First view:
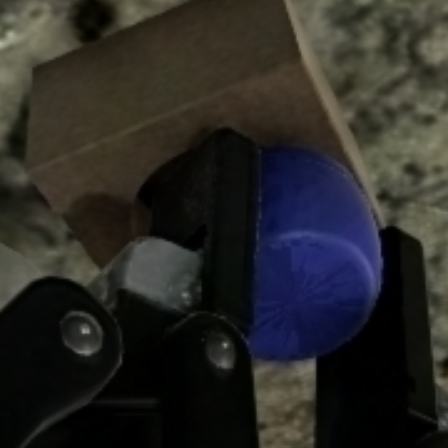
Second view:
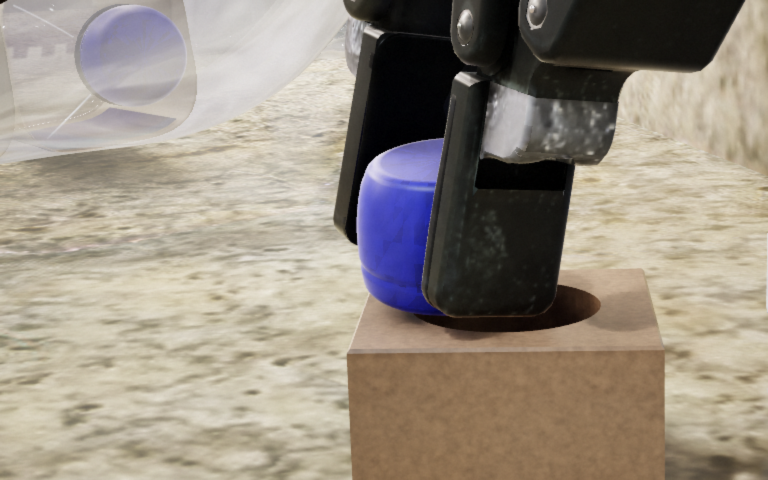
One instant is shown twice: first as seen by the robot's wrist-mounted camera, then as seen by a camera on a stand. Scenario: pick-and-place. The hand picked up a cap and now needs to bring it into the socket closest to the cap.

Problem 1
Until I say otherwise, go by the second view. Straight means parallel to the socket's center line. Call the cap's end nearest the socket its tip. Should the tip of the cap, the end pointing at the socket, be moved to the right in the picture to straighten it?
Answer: No
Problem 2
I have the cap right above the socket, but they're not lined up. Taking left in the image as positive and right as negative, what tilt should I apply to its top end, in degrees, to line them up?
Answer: -2°
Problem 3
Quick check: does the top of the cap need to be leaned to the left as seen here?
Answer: No.
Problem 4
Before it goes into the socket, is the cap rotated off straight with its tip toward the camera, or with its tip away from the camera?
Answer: It's rotated with its tip away from the camera.
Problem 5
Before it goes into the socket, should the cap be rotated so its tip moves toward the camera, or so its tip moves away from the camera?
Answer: It should be rotated so its tip moves toward the camera.
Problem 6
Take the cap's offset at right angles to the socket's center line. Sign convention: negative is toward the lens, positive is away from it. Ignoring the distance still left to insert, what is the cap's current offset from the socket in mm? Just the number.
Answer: 2.6
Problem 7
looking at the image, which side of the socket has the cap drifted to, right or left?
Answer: left
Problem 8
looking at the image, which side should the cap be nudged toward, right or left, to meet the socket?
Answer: right
